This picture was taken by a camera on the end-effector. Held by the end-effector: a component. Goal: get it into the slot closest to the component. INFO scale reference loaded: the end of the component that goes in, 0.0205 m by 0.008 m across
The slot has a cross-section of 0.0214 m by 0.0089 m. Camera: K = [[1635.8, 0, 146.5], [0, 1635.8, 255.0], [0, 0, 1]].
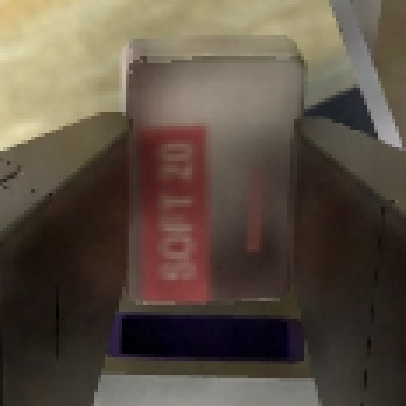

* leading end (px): (205, 290)
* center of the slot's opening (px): (205, 336)
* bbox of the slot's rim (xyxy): [118, 315, 292, 359]
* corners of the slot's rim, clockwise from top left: (121, 315), (288, 319), (292, 359), (118, 354)
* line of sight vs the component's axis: 63°
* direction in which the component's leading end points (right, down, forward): [-0.02, 0.90, 0.44]
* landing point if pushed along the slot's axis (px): (203, 337)
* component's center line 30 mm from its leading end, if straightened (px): (214, 67)
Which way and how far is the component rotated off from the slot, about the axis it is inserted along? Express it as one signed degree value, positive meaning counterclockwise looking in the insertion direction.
+7°
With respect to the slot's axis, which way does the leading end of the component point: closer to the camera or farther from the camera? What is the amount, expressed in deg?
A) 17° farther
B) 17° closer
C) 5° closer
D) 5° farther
C
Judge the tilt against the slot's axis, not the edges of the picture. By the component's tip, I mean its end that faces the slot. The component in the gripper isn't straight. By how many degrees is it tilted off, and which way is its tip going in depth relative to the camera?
5°, tip toward the camera
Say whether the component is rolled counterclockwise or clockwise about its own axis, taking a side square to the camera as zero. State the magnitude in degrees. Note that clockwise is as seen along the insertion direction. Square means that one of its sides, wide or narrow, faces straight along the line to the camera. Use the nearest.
counterclockwise, 8°
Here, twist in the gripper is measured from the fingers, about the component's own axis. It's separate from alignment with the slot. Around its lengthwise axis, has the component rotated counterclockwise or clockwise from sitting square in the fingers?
counterclockwise
